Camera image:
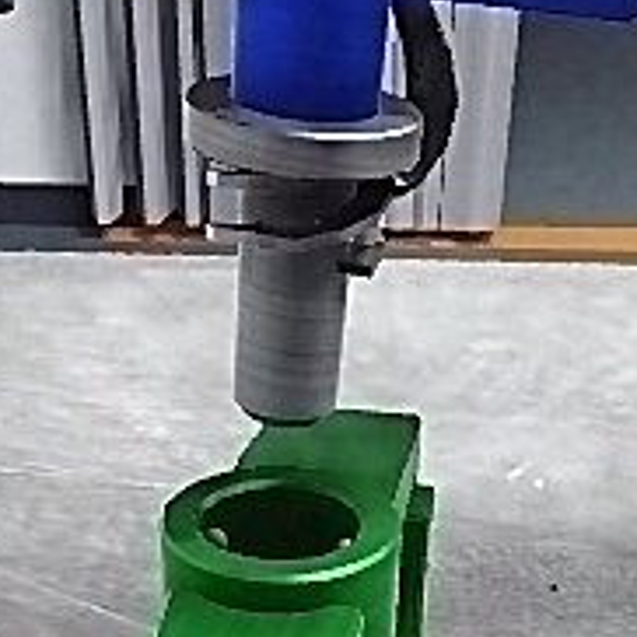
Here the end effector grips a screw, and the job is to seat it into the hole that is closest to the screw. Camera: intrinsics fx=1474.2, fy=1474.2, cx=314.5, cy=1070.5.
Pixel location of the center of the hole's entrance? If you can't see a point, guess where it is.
(280, 518)

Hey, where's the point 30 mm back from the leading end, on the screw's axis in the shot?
(304, 106)

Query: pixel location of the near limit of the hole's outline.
(280, 558)

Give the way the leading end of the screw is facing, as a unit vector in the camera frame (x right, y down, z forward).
[-0.09, 0.70, 0.71]

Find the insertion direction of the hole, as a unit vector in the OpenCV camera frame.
[-0.01, 0.69, 0.72]

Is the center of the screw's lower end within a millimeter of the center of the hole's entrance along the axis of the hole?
No

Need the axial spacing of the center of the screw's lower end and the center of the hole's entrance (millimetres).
14.3 mm

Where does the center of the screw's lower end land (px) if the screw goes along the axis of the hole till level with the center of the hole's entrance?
(284, 531)

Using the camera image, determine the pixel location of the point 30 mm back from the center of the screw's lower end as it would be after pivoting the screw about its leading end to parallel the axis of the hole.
(283, 107)

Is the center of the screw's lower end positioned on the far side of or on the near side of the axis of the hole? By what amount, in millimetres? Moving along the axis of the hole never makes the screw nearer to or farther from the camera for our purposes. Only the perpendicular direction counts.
Near side, 3.3 mm

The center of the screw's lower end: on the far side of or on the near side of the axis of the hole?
Near side

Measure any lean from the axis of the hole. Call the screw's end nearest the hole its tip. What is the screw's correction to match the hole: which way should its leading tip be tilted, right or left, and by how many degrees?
Right, 4.1 degrees
